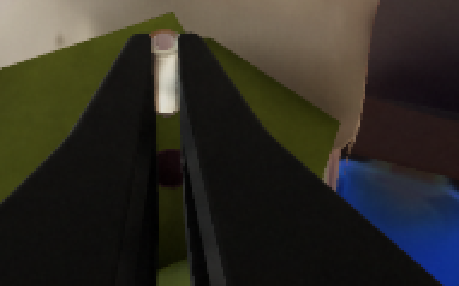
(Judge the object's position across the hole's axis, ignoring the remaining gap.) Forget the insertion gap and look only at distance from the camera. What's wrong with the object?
Too far from the camera.
